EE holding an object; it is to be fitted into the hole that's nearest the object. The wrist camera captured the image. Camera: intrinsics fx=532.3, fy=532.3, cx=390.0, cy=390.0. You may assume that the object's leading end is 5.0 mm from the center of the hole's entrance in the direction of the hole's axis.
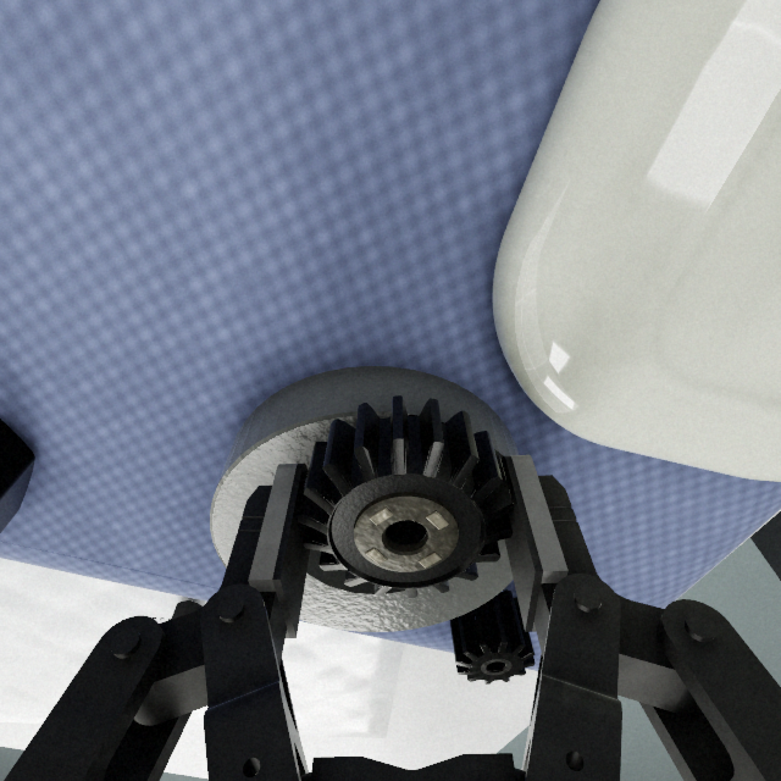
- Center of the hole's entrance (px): (373, 541)
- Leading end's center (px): (404, 476)
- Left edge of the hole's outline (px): (287, 541)
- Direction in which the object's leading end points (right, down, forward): [0.01, -0.51, 0.86]
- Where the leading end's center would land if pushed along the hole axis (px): (404, 463)
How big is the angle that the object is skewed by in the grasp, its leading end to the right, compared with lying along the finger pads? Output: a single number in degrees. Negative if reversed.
0
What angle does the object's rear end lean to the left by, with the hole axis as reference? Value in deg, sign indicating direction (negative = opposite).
1
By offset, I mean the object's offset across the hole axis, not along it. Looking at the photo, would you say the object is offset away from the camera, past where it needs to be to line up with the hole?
No
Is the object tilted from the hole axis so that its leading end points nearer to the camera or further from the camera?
Further
